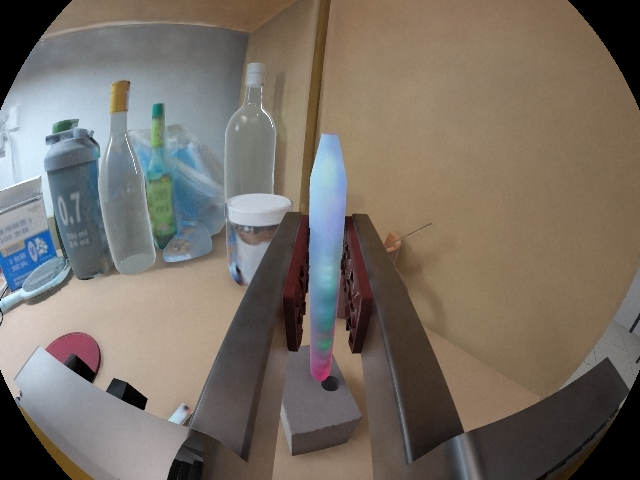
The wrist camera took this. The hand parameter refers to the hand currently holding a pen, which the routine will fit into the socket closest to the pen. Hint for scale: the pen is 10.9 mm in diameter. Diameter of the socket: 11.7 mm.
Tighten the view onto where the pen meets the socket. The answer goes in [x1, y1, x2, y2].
[270, 320, 370, 420]
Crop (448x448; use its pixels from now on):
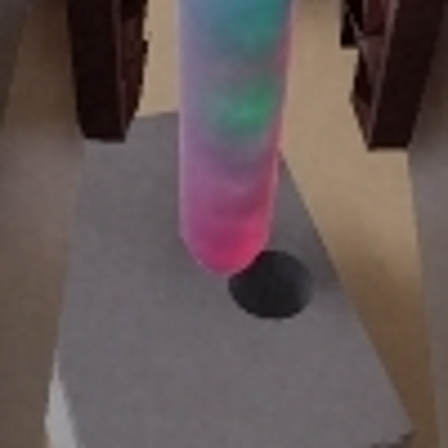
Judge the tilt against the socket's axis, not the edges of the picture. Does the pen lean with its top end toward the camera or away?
toward
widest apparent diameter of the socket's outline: 86 px
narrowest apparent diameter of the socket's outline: 68 px
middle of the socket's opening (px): (271,284)
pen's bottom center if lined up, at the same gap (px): (279,252)
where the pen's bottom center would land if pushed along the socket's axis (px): (218,280)
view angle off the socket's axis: 32 deg
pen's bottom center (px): (224,248)
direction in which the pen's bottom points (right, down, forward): [-0.02, 0.85, 0.53]
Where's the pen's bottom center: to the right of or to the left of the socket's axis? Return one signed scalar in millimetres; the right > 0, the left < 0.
-7
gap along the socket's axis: 8 mm
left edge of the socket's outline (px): (228,276)
